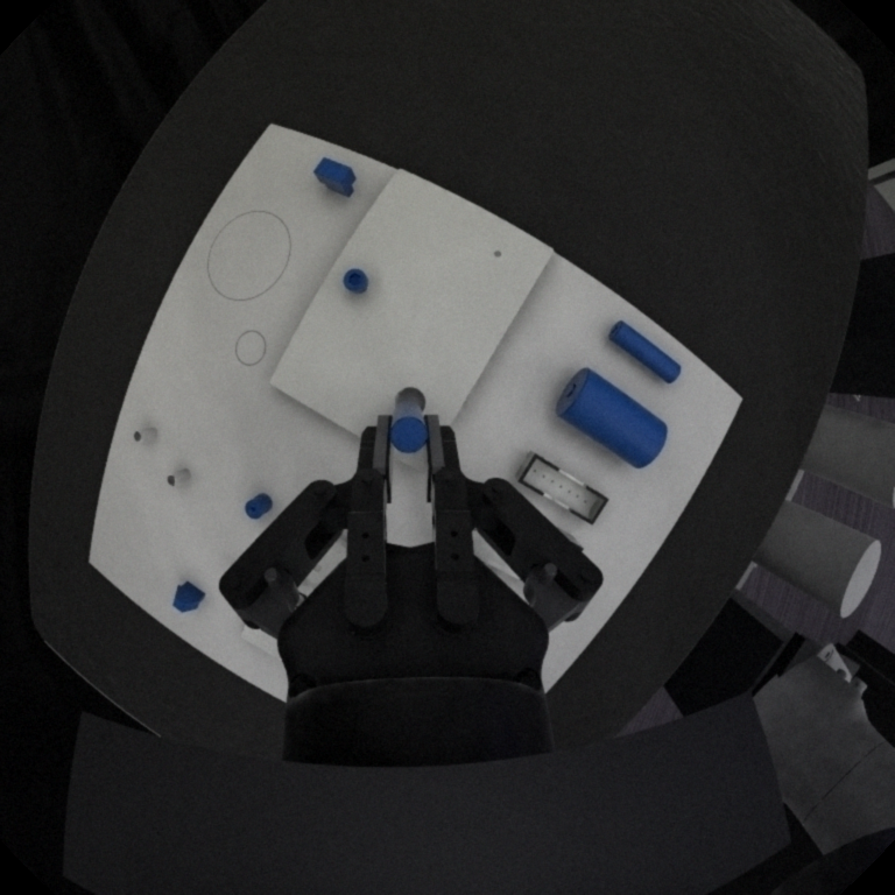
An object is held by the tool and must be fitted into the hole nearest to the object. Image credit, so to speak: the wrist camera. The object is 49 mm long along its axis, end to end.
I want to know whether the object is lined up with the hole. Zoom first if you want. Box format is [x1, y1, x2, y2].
[340, 360, 460, 480]
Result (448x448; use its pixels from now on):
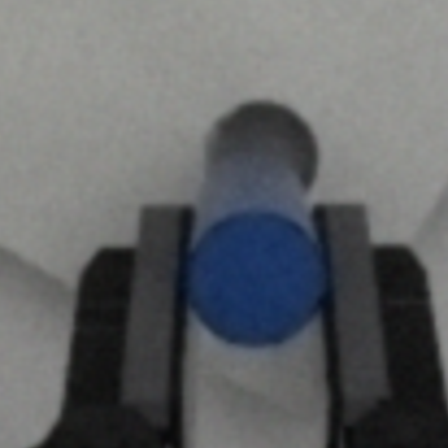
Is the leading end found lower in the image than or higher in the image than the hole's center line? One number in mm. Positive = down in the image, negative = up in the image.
6.6
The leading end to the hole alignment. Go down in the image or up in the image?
up
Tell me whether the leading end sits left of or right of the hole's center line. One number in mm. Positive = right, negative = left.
-0.9
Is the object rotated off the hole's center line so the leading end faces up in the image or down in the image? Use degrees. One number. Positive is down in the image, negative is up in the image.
-6
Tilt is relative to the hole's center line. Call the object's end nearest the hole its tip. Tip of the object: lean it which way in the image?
Right
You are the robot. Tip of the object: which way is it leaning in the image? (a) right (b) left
b
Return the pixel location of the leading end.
[251, 206]
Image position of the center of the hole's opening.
[259, 159]
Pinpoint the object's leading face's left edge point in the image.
[196, 207]
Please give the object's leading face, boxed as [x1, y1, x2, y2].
[196, 152, 305, 260]
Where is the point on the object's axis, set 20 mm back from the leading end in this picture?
[252, 232]
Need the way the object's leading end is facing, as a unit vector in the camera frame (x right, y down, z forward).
[-0.11, -0.25, 0.96]
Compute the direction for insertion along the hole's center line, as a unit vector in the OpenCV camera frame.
[0.00, -0.15, 0.99]
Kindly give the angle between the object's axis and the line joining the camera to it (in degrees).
10 degrees
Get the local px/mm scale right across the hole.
6.8
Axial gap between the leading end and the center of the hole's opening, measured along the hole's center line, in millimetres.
Unclear from nearly end-on: roughly 0 to 14 mm. A side view would settle it.
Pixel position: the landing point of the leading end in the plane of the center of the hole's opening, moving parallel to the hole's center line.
[253, 204]
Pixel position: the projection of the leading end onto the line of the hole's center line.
[257, 160]
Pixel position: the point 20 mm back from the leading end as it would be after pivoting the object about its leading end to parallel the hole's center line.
[236, 218]
